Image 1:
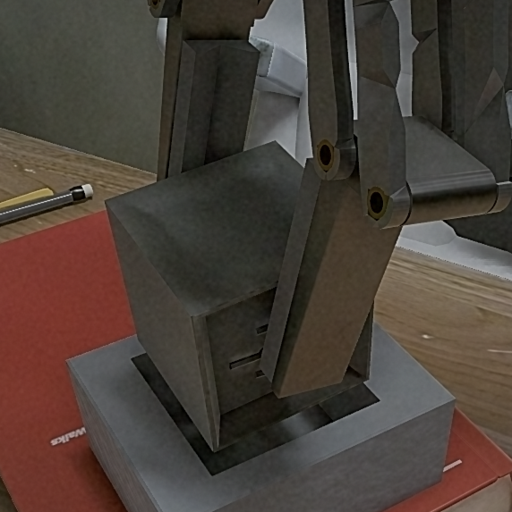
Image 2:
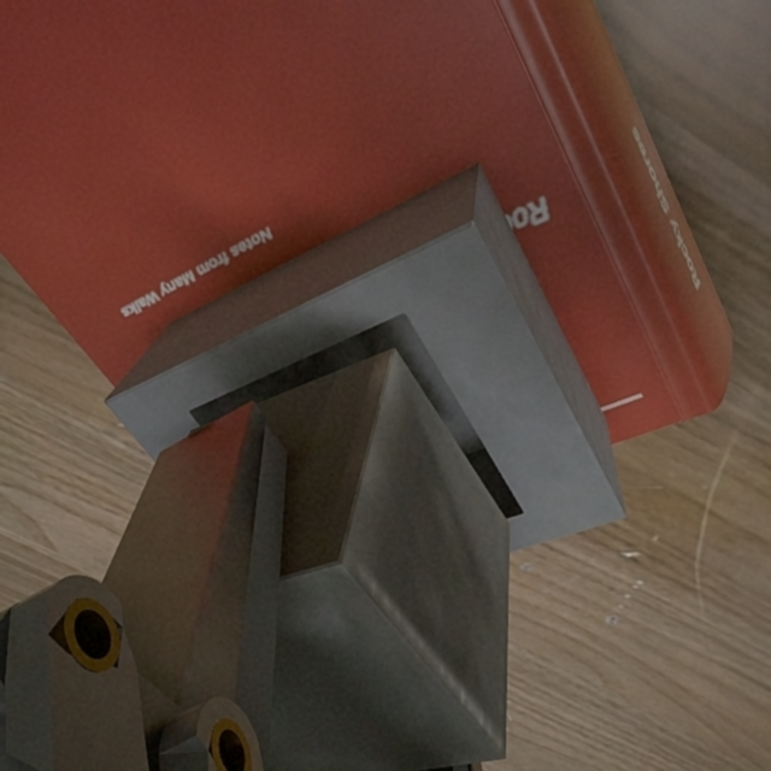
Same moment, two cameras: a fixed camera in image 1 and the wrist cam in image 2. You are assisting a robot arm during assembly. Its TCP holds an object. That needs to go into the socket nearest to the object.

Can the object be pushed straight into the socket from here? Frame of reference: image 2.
Not yet. Swing the object's rear end 5° to the near side, pivoting on its leading end. Then guide it straight in.
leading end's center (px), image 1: (250, 358)
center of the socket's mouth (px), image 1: (252, 379)
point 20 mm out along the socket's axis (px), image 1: (248, 331)
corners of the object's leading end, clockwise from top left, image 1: (137, 339), (281, 279), (370, 379), (214, 453)
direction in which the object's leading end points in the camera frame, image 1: [0.02, 0.63, 0.78]
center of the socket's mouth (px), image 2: (357, 462)
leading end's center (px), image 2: (351, 478)
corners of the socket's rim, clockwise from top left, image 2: (188, 411), (404, 312), (524, 513), (321, 578)
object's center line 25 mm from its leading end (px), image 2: (328, 564)
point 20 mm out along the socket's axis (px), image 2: (341, 519)
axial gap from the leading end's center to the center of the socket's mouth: 7.5 mm
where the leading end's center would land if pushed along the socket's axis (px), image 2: (357, 458)
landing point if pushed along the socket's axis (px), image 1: (252, 376)
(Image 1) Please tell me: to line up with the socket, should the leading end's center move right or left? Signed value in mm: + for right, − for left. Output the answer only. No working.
-0.1
